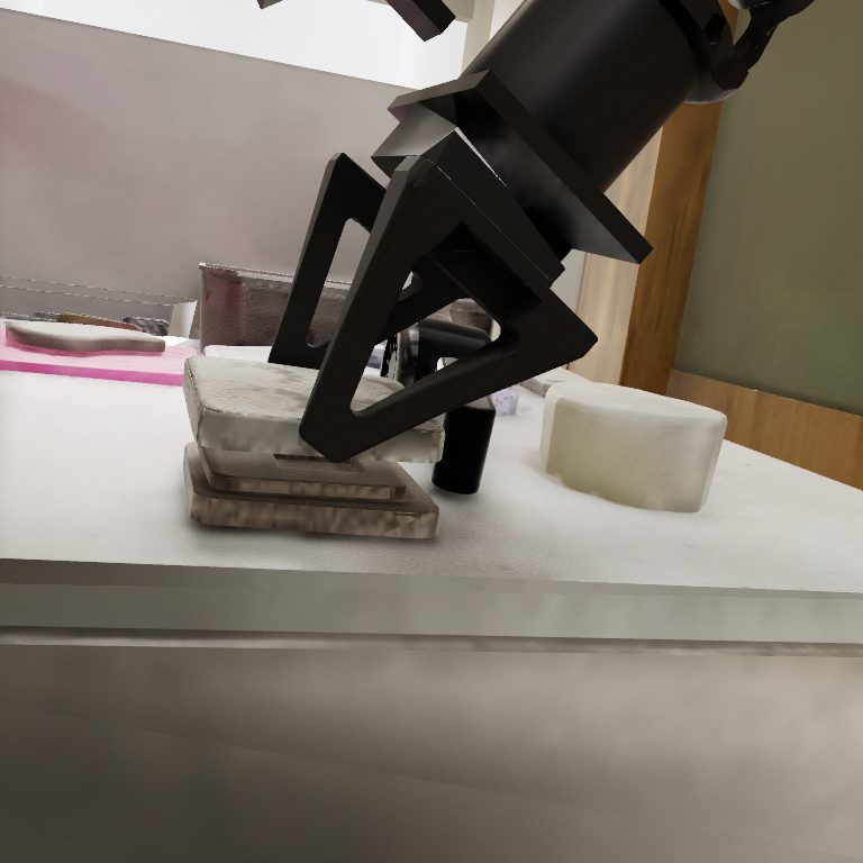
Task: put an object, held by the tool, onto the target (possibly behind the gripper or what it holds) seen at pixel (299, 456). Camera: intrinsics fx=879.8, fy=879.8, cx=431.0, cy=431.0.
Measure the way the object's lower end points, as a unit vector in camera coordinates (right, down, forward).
[-0.15, 0.96, 0.25]
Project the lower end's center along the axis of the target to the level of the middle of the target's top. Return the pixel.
[306, 475]
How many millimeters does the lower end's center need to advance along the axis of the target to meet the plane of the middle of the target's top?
18.3 mm
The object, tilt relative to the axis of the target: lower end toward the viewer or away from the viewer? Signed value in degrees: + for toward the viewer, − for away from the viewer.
-4
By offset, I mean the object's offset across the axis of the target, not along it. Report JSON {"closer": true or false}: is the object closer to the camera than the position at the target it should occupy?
{"closer": true}
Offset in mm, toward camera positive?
25.9 mm
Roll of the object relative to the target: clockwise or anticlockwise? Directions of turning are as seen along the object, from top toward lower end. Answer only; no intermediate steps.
Anticlockwise
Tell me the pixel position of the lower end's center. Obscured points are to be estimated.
[312, 419]
